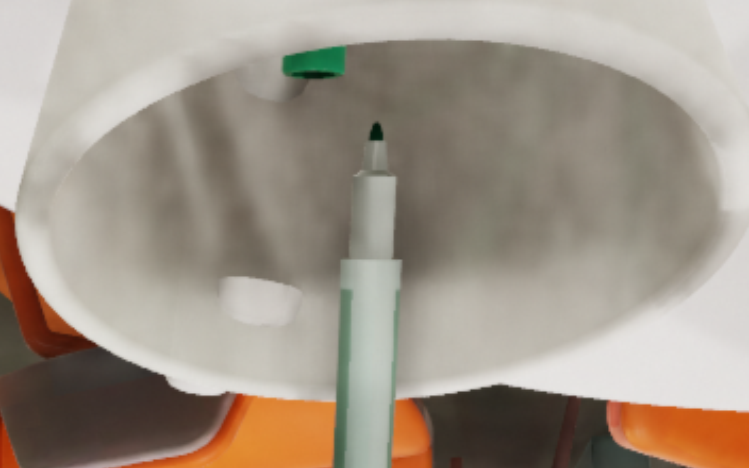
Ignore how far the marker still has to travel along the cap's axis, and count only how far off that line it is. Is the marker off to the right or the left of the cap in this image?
The right

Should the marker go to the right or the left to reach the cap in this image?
The left

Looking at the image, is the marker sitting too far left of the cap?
No
